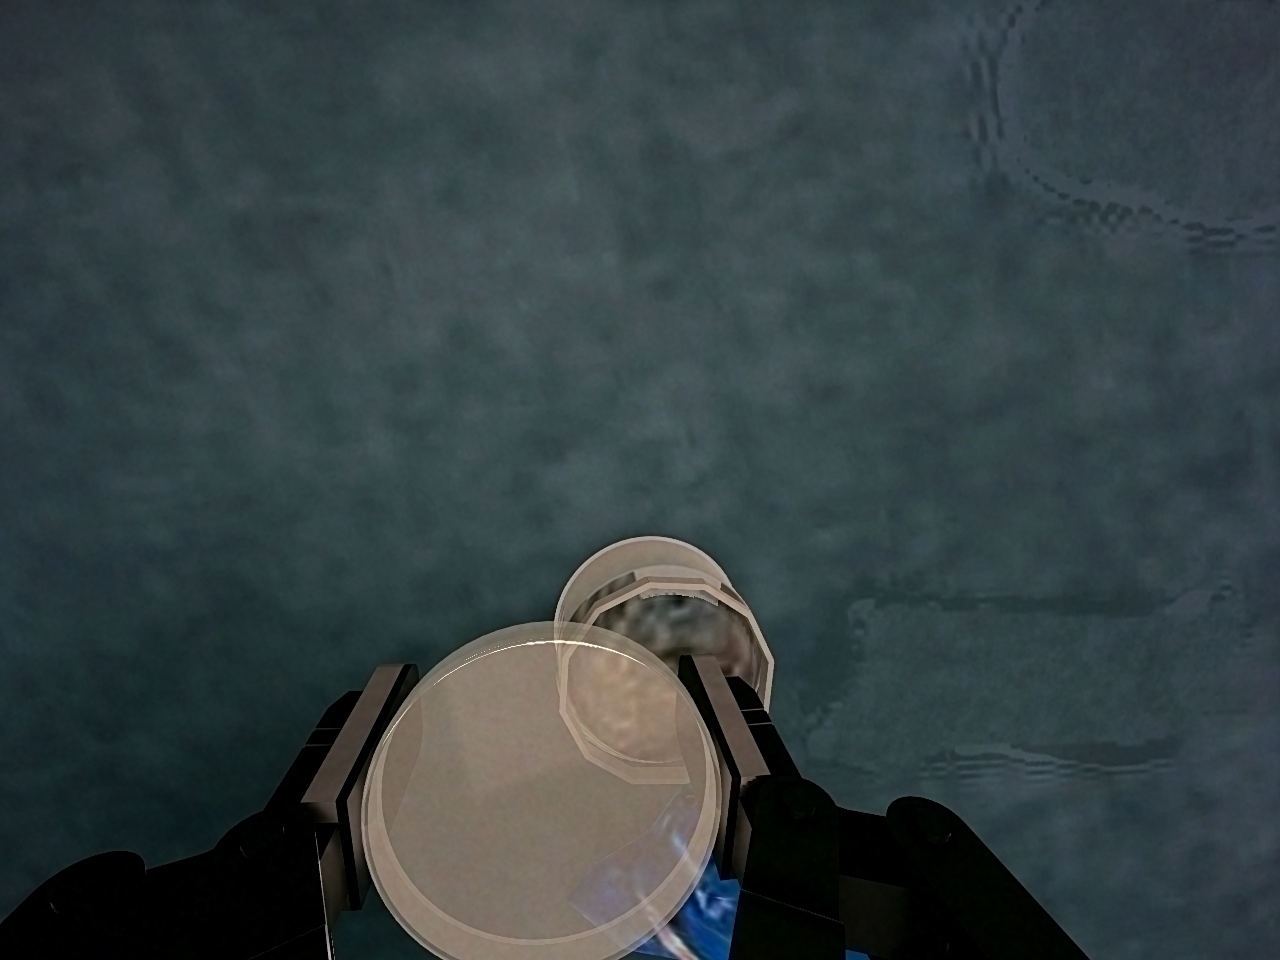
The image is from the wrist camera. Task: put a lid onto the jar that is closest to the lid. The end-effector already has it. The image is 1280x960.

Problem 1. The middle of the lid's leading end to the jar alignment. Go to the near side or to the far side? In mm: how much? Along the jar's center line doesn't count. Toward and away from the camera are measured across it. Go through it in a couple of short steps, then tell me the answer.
Leading end at (549, 784), jar at (668, 686)
Gap along the axis ≈ 33.1 mm
Pushed straight on, it lands at (553, 691)
Its miss has a component of 16.6 px to the near side
Scale that way ≈ 3.97 px/mm
Offset = 16.6 / 3.97 = 4.2 mm
So: 4.2 mm to the far side
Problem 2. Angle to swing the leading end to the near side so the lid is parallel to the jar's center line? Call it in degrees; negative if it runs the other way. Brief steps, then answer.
If it were straight, the lid would be seen about 36° from end-on
It's seen about 30° from end-on
Its back end leans 36 - 30 = 6° to the near side, so its leading end points to the far side
So: 6
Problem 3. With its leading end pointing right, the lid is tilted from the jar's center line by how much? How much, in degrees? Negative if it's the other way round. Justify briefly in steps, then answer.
Leading end at (549, 784)
10 mm back along its center line: (547, 820)
If it were straight, that would be at (547, 826)
The difference has a component of 1.0 px right
At about 6.4 px/mm, that's 1.0 / 6.4 = 0.2 mm
Its back end leans asin(0.2 / 10) = 1° that way, so its leading end points left
So: -1
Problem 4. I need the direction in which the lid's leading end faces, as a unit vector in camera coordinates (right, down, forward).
[-0.12, -0.05, 0.99]
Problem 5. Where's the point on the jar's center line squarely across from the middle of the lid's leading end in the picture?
(699, 776)
